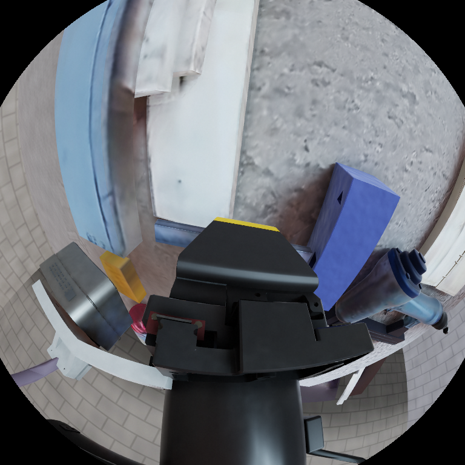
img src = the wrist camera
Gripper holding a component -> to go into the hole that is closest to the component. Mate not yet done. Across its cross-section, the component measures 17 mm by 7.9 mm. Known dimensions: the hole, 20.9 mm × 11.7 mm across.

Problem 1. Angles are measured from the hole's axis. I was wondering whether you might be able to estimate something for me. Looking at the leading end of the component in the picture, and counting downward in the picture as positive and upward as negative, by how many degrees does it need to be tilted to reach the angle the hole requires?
+5°
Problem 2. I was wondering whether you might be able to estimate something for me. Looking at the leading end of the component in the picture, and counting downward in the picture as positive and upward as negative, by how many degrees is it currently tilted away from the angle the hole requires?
-5°
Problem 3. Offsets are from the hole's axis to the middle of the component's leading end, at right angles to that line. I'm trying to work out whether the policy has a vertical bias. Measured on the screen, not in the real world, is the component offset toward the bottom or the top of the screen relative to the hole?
Top
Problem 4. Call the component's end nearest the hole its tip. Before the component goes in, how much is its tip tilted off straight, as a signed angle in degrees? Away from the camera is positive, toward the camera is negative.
+17°
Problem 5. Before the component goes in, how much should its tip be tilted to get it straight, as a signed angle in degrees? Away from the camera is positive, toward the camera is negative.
-17°
